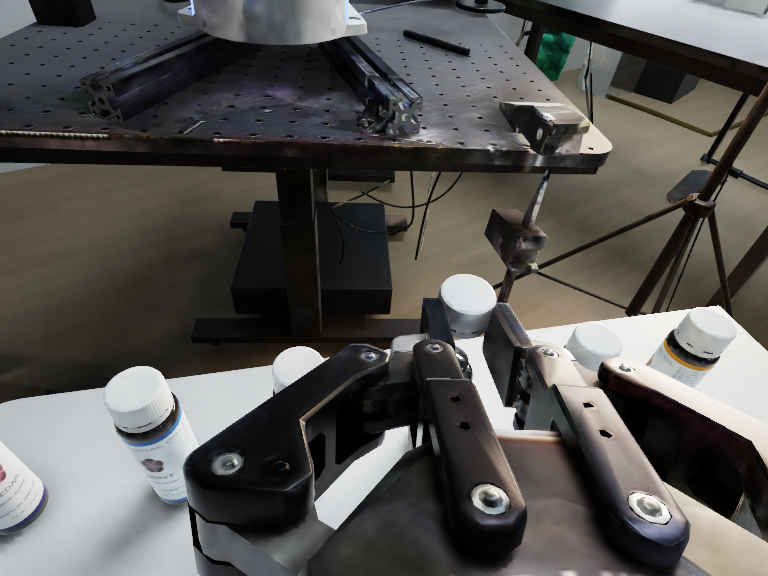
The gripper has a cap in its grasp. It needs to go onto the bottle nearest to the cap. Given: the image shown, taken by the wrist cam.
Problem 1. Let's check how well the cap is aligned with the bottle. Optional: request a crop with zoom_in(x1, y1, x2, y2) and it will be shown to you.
zoom_in(380, 240, 530, 390)
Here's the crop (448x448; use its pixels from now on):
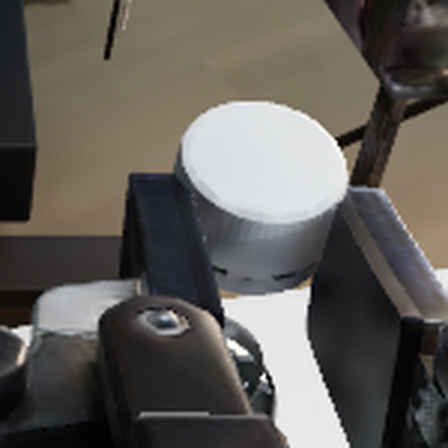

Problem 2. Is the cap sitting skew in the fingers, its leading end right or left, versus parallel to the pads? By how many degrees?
0.9 deg left

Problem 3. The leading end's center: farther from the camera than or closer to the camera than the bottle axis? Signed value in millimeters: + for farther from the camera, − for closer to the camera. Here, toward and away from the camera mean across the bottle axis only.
-2.4

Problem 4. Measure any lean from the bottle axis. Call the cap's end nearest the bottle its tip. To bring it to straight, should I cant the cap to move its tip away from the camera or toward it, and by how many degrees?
Tip toward the camera, 4.1°

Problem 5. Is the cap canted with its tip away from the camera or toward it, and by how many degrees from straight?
Tip away from the camera, 4.1°
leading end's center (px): (243, 230)
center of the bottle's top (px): (209, 354)
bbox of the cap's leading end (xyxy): [162, 169, 326, 296]
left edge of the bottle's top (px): (155, 338)
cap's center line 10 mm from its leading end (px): (258, 179)
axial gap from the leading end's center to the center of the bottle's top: 28.7 mm
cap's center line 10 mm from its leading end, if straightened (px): (258, 175)
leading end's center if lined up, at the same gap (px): (244, 217)
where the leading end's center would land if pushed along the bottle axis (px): (208, 366)
